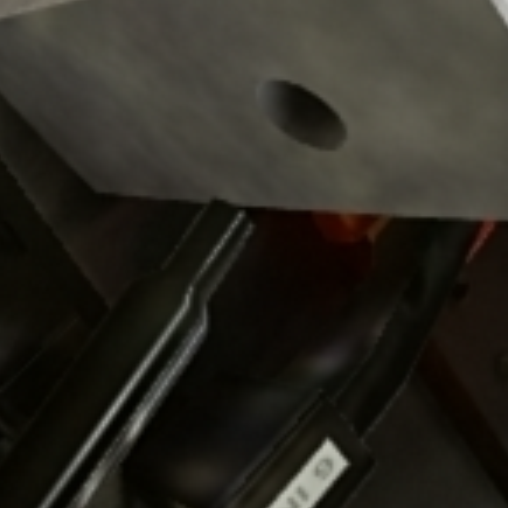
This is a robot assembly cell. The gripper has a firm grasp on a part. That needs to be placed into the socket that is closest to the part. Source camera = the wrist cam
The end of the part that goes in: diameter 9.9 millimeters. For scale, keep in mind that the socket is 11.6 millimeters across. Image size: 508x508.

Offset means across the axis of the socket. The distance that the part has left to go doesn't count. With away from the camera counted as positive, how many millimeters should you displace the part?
-9 mm

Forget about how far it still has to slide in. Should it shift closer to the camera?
Yes
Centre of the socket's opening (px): [300, 115]
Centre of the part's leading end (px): [231, 214]
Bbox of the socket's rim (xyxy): [255, 78, 347, 150]
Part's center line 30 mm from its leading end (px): [79, 435]
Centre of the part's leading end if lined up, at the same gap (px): [249, 192]
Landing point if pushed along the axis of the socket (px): [279, 142]
